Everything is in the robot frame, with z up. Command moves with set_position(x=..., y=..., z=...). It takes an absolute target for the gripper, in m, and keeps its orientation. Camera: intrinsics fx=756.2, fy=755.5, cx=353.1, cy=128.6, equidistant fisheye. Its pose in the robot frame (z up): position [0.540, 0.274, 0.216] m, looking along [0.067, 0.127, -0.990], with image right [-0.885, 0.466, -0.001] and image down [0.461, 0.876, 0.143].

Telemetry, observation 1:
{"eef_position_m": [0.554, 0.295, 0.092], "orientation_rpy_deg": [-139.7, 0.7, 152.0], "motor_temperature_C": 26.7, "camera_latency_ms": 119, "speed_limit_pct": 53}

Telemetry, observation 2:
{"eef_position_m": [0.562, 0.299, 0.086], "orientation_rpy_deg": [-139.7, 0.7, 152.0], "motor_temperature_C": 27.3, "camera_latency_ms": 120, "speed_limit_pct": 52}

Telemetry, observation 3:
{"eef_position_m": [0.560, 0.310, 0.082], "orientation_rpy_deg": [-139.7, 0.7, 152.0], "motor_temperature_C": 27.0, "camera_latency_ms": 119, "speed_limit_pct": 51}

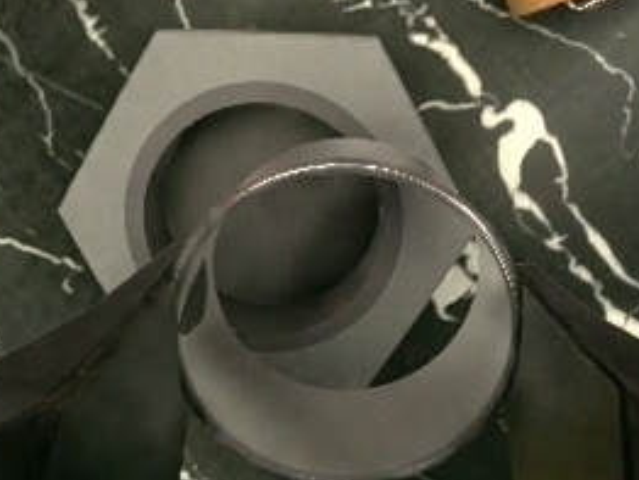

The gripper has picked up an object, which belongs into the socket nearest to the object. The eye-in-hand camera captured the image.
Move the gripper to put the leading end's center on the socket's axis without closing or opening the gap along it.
set_position(x=0.577, y=0.297, z=0.082)
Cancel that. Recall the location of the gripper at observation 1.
[0.554, 0.295, 0.092]
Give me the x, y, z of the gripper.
[0.560, 0.310, 0.082]
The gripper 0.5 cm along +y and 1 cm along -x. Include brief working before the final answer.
Now at [0.560, 0.310, 0.082]
Move by [-0.010, 0.005, 0.000]
x: 0.560 - 0.010 = 0.550
y: 0.310 + 0.005 = 0.315
z: 0.082 + 0.000 = 0.082
Final answer: set_position(x=0.550, y=0.315, z=0.082)
